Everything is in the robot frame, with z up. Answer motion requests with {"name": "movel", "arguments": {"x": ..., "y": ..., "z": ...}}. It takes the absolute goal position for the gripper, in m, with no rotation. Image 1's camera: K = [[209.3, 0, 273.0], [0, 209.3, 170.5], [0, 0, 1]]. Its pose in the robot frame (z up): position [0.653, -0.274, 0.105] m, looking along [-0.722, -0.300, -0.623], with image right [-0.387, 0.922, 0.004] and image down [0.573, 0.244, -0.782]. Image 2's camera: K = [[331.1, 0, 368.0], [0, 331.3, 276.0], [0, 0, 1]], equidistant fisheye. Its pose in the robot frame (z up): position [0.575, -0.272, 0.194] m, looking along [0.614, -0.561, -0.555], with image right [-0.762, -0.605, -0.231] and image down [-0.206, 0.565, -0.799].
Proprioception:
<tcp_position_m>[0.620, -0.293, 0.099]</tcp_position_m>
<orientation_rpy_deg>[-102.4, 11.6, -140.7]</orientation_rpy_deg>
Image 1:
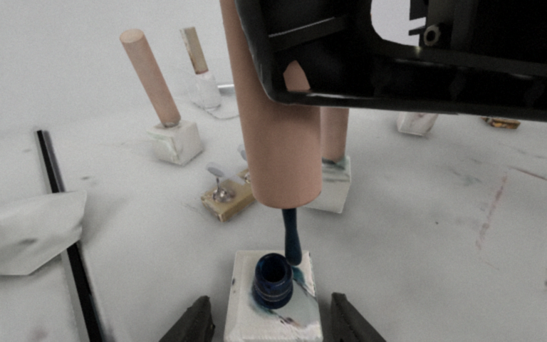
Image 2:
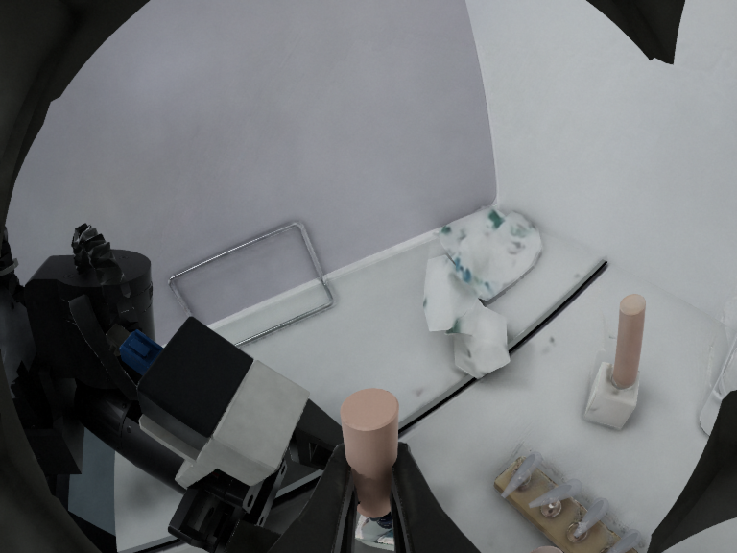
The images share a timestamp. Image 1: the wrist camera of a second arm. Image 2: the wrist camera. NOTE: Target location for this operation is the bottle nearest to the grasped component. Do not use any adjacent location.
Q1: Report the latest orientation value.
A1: [-102.4, 11.6, -140.7]
